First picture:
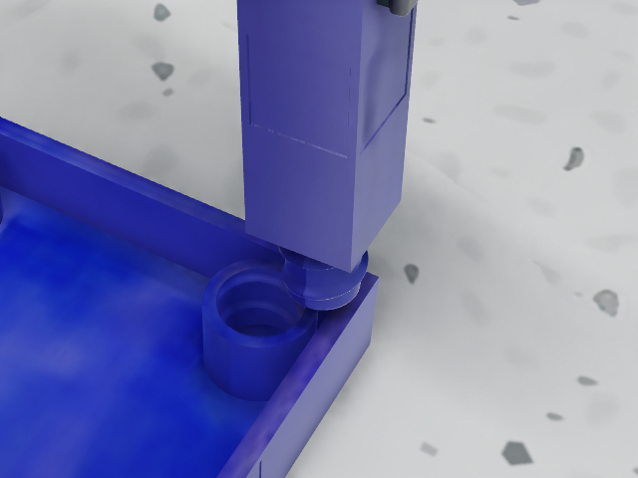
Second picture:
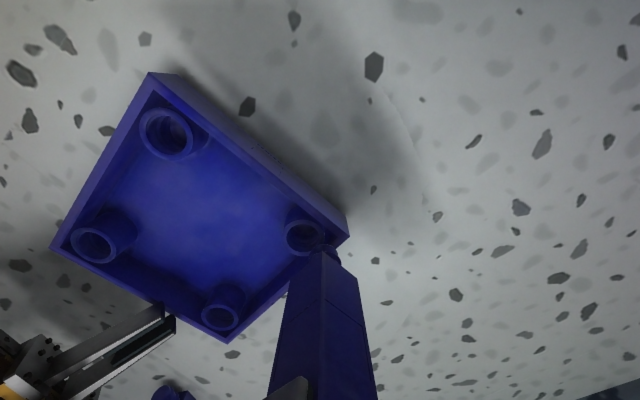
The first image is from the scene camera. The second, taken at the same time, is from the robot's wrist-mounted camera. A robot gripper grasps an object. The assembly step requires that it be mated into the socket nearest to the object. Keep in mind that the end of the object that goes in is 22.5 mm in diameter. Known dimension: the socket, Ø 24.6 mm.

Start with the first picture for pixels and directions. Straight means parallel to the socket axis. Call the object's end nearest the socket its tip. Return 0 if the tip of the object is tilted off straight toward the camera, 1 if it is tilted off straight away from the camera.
0
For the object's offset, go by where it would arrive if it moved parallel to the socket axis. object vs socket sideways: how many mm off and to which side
16.9 mm, right
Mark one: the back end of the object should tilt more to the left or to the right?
right
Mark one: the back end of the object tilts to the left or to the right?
left
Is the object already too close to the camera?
Yes
